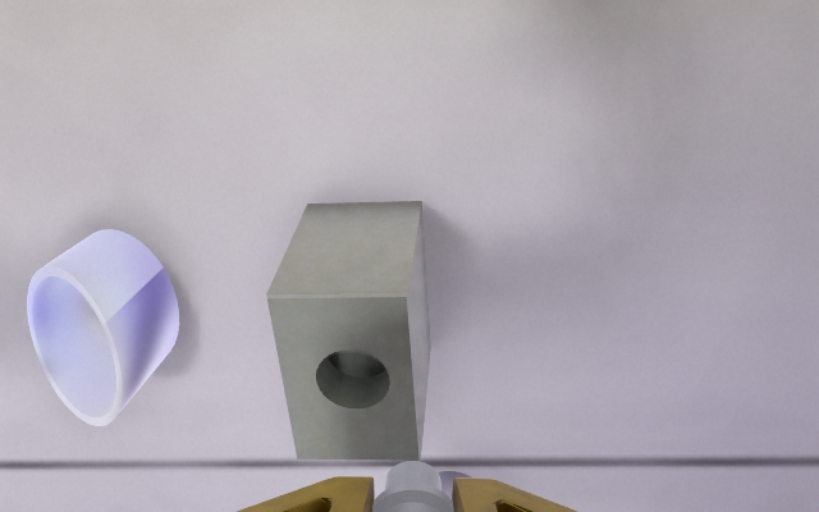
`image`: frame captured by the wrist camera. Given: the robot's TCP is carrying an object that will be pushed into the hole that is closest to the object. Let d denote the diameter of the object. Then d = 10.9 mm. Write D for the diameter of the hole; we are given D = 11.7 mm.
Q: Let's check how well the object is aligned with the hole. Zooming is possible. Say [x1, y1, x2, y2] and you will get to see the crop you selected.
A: [220, 102, 630, 512]
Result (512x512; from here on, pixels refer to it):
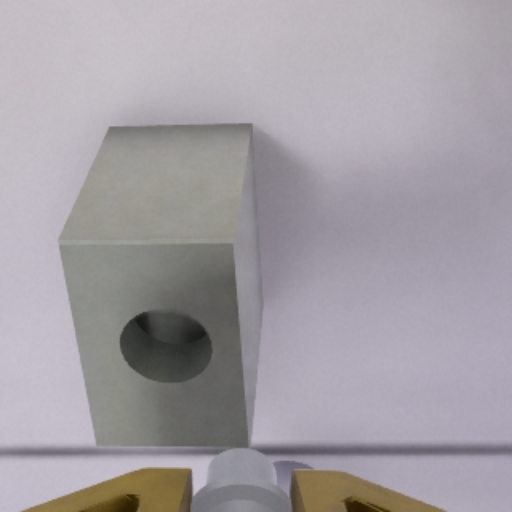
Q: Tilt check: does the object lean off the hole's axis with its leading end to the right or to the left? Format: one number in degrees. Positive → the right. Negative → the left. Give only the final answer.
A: -3
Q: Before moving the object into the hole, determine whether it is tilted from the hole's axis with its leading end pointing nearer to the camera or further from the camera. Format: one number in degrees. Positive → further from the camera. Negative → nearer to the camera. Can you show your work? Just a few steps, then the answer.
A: If it were straight, the object would be seen about 47° from end-on
It's seen about 43° from end-on
Its rear end leans 47 - 43 = 4° nearer to the camera, so its leading end points further from the camera
=> 4
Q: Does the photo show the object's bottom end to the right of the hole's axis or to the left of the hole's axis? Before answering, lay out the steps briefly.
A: Leading end at (241, 474), hole at (165, 347)
Gap along the axis ≈ 20.1 mm
Pushed straight in, it lands at (253, 353)
Its miss has a component of 87.3 px to the right
Scale that way ≈ 7.98 px/mm
Offset = 87.3 / 7.98 = 10.9 mm
=> right
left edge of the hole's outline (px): (119, 339)
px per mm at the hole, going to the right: 8.0
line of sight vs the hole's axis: 40°
